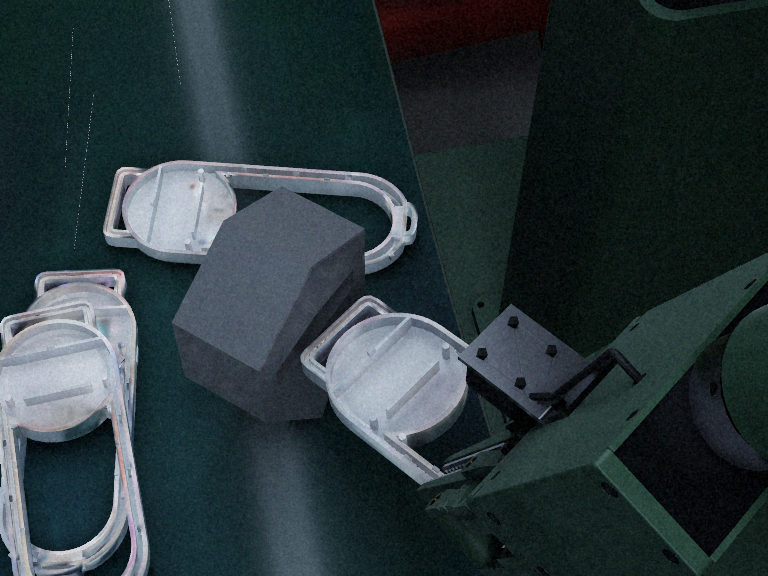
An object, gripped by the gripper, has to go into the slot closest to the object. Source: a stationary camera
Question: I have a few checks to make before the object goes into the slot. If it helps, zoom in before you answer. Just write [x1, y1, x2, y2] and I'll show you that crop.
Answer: [170, 166, 580, 576]
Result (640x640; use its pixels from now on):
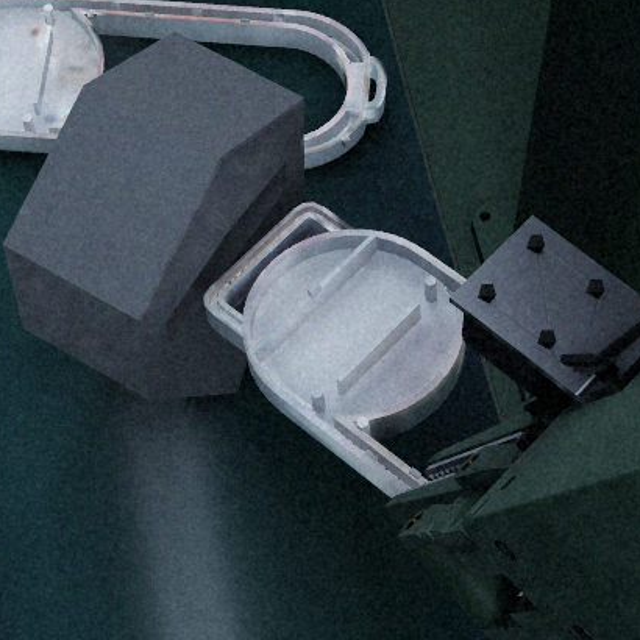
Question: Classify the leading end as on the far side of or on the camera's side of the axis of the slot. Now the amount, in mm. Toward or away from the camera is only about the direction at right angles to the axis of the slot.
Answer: far side, 5.6 mm
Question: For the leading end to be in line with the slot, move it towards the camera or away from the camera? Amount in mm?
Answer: towards, 5.6 mm
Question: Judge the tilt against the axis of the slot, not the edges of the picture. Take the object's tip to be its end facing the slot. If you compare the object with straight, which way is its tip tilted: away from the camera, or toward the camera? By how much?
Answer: Away from the camera, 10 degrees
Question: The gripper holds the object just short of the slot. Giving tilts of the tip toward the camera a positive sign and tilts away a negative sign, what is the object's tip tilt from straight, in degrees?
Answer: -10°
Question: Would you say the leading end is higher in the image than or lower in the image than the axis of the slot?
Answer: higher
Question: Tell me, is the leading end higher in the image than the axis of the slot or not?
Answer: yes
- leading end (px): [254, 257]
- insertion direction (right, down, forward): [-0.85, -0.45, 0.26]
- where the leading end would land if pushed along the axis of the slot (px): [236, 247]
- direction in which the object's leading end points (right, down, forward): [-0.74, -0.52, 0.43]
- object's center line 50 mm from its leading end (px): [380, 350]
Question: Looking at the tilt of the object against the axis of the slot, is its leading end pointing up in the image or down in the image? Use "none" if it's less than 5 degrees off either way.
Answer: up
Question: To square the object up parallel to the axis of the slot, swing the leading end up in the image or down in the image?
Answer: down
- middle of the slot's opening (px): [228, 250]
